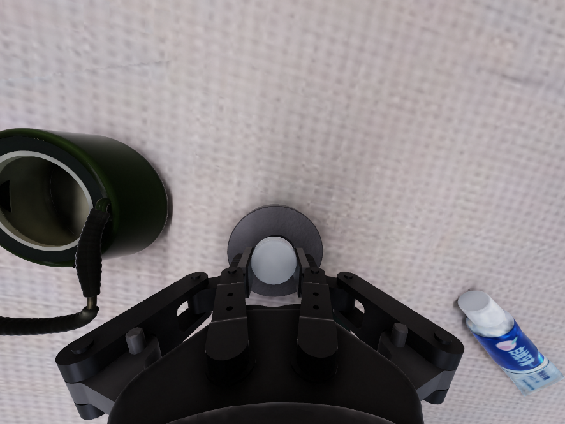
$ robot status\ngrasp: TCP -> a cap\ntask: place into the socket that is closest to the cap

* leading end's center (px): (274, 257)
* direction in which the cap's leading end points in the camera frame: [-0.06, -0.05, 1.00]
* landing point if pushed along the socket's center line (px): (273, 251)
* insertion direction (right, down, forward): [-0.07, -0.24, 0.97]
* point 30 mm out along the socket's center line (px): (276, 267)
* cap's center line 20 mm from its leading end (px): (274, 261)
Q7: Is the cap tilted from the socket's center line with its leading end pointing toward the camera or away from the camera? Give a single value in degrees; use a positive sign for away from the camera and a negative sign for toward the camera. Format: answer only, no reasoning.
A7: 11
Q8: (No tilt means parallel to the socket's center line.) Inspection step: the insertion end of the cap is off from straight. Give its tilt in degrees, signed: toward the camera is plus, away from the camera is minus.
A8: -11°
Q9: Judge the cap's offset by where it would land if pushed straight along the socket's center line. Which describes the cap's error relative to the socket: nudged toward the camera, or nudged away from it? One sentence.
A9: It's nudged toward the camera.
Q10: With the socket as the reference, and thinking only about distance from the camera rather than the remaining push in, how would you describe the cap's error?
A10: Closer to the camera than the target
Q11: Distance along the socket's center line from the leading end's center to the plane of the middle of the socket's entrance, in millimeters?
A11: Unclear from this far: probably 12 to 30 mm. A closer look would settle it.
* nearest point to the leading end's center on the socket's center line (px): (276, 259)
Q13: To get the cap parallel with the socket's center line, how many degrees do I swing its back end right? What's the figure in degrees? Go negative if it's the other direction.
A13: 0
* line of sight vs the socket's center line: 19 degrees
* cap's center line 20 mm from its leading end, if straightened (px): (274, 267)
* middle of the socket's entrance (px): (275, 254)
